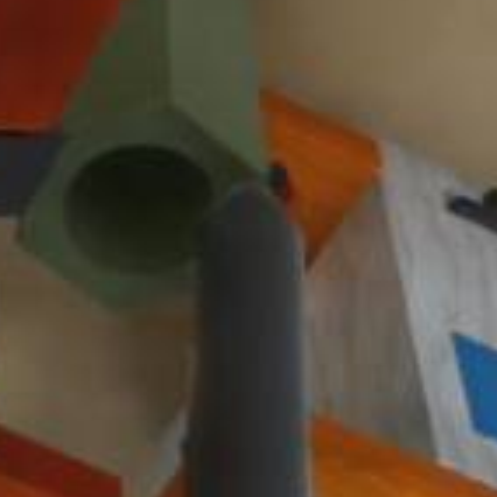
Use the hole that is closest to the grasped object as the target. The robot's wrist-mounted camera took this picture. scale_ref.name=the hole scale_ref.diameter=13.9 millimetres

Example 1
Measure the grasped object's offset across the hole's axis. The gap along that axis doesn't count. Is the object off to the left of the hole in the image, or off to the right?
It's off to the right.
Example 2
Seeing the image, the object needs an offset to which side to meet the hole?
The left
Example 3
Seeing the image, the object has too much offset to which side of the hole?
The right
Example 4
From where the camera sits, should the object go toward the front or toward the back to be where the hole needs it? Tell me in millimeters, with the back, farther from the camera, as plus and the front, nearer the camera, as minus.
+2 mm
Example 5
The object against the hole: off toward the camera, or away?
toward the camera
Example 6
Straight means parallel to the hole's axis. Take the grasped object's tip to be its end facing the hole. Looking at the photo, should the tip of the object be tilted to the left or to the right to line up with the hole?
To the left.
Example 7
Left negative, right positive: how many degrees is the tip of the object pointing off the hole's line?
3.5°
